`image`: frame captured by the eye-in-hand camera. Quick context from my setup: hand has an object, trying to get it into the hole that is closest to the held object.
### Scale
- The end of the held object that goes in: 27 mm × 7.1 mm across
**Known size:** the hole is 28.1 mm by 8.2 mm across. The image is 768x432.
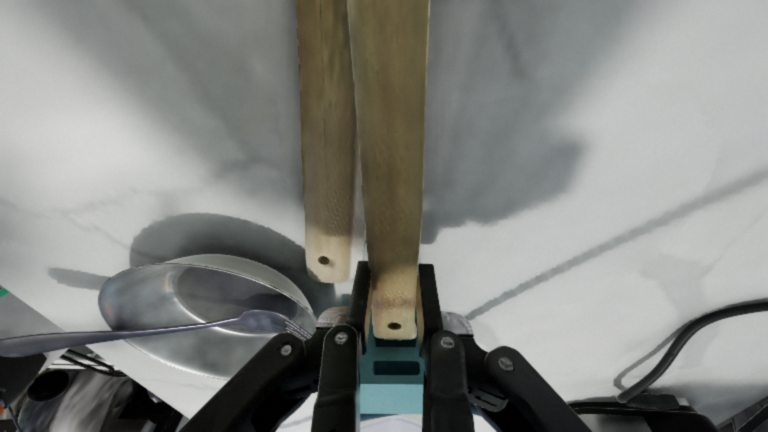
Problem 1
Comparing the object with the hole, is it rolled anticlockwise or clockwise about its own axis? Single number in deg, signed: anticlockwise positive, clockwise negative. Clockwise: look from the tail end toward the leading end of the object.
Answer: -2

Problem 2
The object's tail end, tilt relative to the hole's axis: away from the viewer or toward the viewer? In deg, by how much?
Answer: Toward, 4°

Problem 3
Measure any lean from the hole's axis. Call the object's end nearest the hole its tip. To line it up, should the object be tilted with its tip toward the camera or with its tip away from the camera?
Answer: Tilt it 4° with its tip toward the camera.

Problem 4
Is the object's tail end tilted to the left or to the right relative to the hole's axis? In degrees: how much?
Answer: 0°

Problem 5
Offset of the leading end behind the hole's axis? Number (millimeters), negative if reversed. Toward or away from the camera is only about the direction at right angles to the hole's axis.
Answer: 1.7

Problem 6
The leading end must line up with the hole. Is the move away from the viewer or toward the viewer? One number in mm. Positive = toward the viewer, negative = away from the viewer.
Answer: 1.7

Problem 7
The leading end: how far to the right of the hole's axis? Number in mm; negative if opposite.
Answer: -0.2
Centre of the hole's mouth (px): (395, 340)
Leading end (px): (395, 335)
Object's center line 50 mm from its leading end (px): (395, 290)
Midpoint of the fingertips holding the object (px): (394, 275)
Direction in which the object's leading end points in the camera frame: [0.03, 0.76, 0.65]
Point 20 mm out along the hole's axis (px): (395, 323)
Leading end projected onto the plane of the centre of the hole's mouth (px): (395, 338)
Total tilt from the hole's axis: 4°
